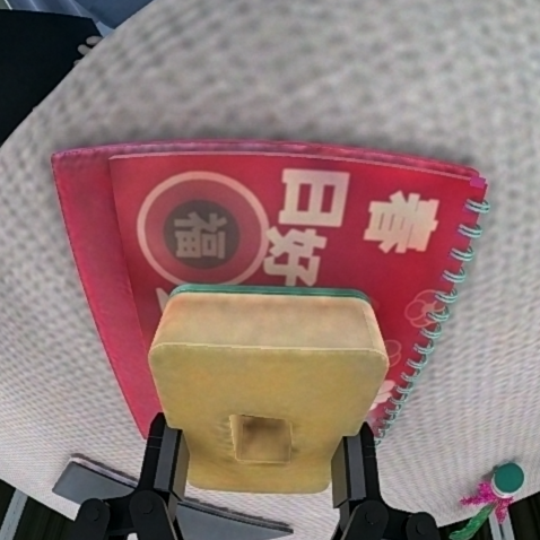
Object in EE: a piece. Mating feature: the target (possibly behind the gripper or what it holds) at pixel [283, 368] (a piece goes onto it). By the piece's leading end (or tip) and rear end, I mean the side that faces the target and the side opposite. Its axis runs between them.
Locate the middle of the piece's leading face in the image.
(263,389)

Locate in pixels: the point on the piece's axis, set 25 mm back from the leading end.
(261,440)

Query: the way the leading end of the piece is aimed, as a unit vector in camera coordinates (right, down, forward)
[0.04, -0.62, 0.78]

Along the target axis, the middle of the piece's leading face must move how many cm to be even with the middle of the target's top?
2.25 cm

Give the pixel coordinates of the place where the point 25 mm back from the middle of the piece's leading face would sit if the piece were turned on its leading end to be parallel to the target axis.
(259,440)

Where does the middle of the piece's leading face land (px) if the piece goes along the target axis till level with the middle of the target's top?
(265,352)

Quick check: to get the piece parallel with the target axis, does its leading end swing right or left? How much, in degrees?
Right, 1.1°

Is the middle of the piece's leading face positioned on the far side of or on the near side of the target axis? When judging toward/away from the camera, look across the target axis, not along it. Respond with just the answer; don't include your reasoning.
Near side

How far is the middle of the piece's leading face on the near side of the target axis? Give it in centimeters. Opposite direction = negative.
1.14

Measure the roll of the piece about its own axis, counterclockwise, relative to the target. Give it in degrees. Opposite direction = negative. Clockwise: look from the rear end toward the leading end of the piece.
-0.2
